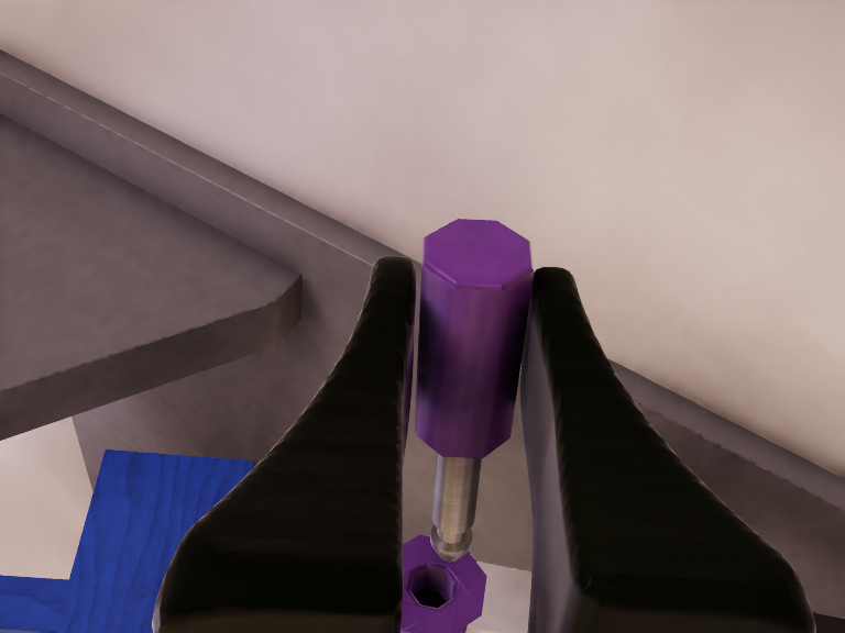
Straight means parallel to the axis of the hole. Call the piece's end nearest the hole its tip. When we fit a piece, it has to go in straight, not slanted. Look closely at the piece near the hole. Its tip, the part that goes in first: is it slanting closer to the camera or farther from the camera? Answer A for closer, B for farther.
A
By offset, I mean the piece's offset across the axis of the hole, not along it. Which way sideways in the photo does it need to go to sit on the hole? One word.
left
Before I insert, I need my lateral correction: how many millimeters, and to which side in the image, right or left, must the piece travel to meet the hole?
2 mm, left
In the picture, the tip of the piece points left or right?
right
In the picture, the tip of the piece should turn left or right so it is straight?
left
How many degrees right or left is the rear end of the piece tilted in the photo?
4° left.
